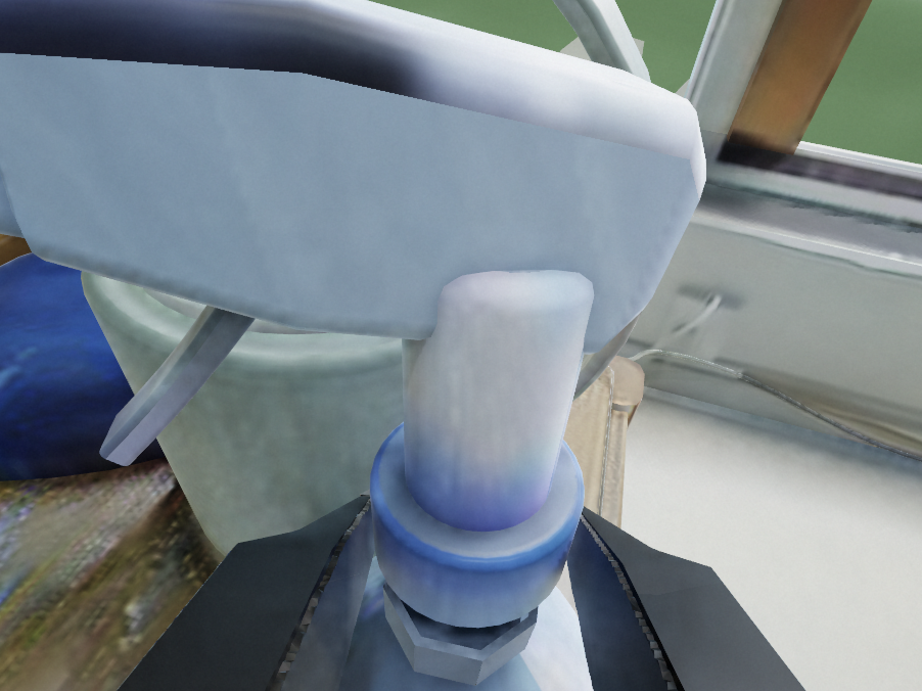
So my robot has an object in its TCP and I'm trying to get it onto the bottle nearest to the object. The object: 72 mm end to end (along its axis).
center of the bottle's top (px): (465, 574)
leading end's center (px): (472, 532)
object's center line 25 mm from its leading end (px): (483, 425)
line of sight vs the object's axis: 35 degrees
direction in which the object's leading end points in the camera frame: [-0.08, 0.78, 0.62]
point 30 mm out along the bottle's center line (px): (484, 467)
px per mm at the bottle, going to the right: 6.0
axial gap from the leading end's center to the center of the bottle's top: 4.0 mm
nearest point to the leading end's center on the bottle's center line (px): (467, 562)
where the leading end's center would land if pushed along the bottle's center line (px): (470, 543)
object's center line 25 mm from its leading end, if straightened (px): (487, 438)
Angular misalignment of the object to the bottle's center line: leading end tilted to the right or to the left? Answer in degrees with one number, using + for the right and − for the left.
2
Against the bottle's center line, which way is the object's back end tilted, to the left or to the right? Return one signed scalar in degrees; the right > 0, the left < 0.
-2
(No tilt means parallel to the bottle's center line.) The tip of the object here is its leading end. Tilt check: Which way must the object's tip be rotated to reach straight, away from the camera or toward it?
The tip must be rotated 5° away from the camera.
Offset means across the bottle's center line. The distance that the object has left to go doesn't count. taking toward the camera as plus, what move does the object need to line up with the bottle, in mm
+5.5 mm
